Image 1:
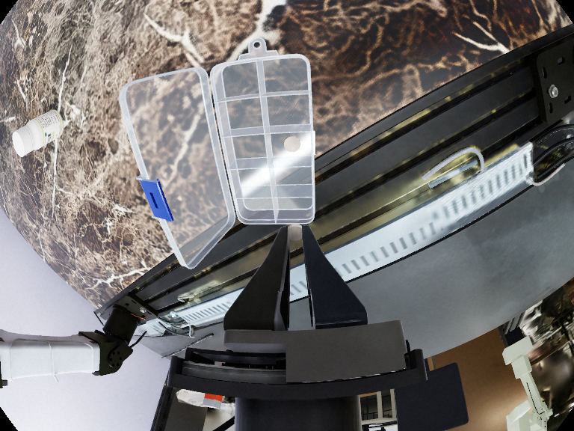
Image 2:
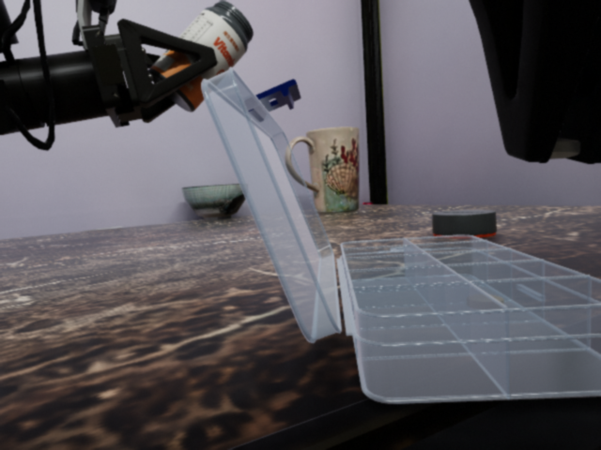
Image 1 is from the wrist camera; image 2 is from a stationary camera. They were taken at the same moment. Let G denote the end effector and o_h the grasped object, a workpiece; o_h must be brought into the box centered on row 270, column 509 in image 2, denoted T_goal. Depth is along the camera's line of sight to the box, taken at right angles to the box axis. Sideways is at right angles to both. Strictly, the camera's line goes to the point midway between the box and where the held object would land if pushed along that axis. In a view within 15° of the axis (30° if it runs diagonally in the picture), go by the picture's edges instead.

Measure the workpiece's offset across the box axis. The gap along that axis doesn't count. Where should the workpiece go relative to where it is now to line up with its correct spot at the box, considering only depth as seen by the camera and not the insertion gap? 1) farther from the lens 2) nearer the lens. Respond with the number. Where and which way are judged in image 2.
1

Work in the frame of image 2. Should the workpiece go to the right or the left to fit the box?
It should go to the left.

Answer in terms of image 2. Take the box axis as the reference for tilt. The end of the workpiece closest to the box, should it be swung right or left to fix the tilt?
It should be swung right.

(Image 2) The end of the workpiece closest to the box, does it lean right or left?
It leans left.
